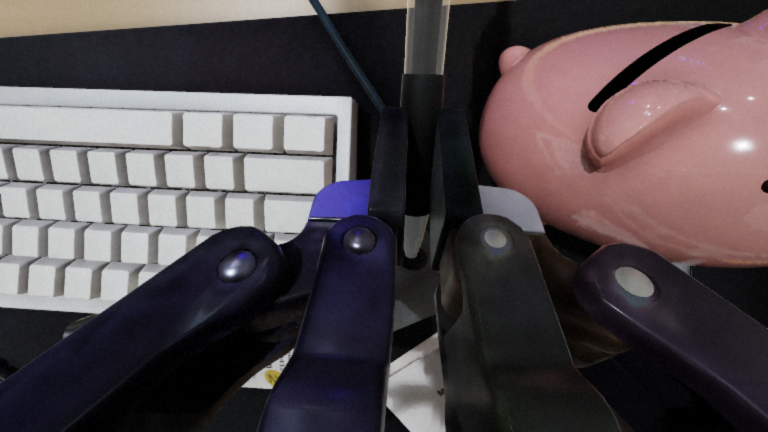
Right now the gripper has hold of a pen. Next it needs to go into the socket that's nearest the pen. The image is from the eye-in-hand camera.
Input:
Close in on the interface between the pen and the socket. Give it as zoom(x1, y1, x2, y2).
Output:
zoom(340, 160, 520, 340)
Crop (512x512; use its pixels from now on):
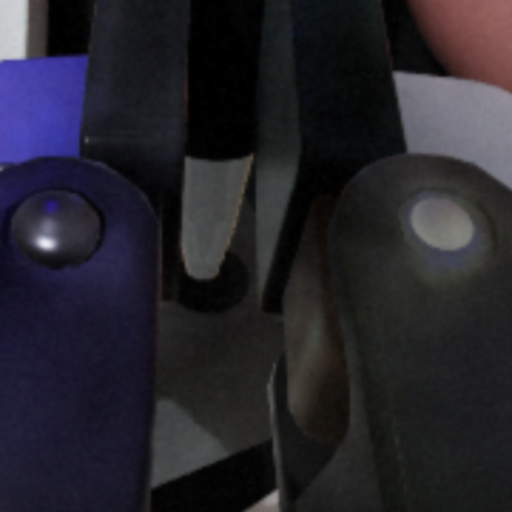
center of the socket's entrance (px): x=206, y=277
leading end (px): x=202, y=271
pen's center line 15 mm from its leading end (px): x=209, y=157
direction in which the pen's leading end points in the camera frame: [-0.02, 0.90, 0.44]
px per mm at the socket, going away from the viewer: 6.3
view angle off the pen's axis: 56°
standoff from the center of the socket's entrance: 0.5 cm
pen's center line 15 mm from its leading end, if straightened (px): x=213, y=182
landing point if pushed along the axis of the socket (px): x=198, y=298
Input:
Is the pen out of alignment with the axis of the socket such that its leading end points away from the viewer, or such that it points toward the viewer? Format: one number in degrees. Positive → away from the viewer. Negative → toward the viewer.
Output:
-18
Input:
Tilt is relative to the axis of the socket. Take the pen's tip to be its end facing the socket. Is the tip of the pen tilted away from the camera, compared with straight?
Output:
No
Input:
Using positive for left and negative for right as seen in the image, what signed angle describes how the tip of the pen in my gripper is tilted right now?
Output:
-3°
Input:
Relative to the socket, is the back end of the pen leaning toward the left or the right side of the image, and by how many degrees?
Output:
Toward the left side, 3 degrees
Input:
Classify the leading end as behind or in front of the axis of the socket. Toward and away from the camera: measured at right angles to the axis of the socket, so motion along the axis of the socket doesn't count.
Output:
in front
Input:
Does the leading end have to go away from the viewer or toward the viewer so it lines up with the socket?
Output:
away
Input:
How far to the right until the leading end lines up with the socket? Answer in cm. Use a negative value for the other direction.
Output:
0.1
